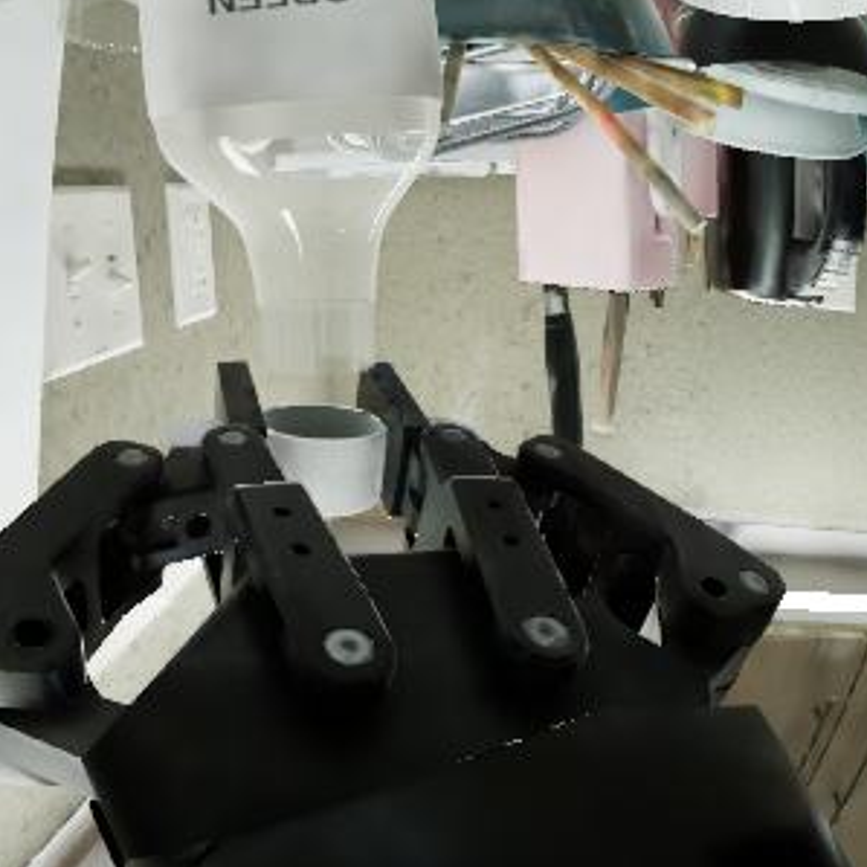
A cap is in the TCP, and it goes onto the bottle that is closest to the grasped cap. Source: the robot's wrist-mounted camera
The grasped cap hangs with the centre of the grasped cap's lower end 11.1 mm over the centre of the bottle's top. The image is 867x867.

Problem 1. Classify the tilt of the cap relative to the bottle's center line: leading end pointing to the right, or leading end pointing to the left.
right

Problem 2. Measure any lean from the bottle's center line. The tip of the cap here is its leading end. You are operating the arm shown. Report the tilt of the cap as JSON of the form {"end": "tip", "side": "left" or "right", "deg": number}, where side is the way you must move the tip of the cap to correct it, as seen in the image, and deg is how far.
{"end": "tip", "side": "left", "deg": 4}

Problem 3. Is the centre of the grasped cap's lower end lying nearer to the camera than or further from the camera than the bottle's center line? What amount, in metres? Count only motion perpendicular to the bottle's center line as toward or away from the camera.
Unclear from this view: somewhere between 0.0150 m nearer and 0.0010 m nearer. I'd look again from closer, or from another side.

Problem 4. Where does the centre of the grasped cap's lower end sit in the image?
(319, 420)

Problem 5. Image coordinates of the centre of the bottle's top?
(318, 365)

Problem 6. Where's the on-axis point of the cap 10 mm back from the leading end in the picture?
(316, 463)

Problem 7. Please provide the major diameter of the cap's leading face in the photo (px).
138

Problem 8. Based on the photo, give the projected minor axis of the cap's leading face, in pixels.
39

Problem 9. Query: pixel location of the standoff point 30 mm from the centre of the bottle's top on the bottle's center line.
(320, 490)

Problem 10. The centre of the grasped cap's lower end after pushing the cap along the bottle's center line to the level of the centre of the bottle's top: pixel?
(317, 371)

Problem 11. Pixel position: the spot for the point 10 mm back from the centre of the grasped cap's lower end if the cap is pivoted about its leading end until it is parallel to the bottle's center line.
(319, 463)
